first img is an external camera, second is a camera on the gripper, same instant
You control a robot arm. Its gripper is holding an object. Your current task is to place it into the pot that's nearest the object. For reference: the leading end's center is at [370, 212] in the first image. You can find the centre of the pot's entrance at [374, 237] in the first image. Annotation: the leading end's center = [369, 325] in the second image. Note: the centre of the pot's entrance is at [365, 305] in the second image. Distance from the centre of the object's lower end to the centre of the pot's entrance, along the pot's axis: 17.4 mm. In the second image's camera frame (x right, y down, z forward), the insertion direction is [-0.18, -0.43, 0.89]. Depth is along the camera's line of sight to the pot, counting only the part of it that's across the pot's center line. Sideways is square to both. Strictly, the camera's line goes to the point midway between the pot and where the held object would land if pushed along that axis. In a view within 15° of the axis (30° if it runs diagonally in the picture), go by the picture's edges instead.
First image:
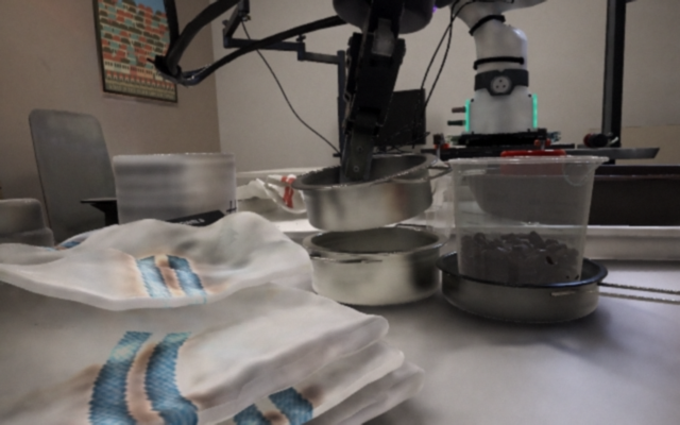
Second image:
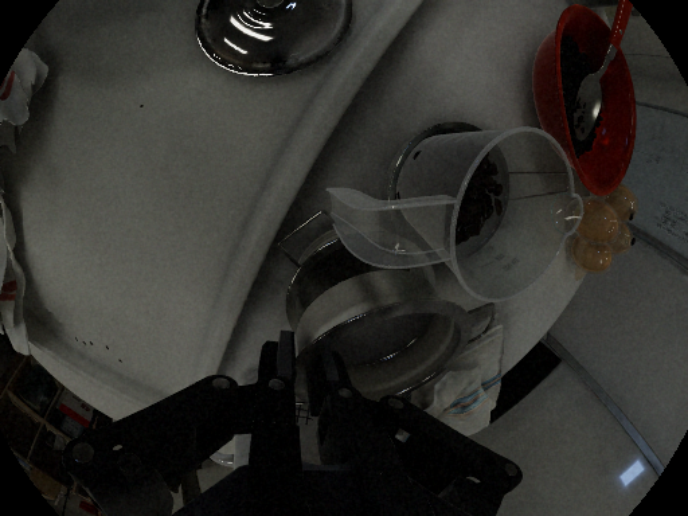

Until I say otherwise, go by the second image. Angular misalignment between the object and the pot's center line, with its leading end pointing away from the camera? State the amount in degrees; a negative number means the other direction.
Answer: -11

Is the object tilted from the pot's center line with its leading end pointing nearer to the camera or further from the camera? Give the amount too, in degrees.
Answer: Nearer, 11 deg
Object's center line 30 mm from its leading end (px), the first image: [362, 169]
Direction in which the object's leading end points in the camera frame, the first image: [0.19, 0.95, 0.23]
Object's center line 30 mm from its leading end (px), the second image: [386, 369]
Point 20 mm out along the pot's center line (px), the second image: [374, 326]
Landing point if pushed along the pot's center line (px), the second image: [362, 308]
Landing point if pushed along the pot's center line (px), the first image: [371, 237]
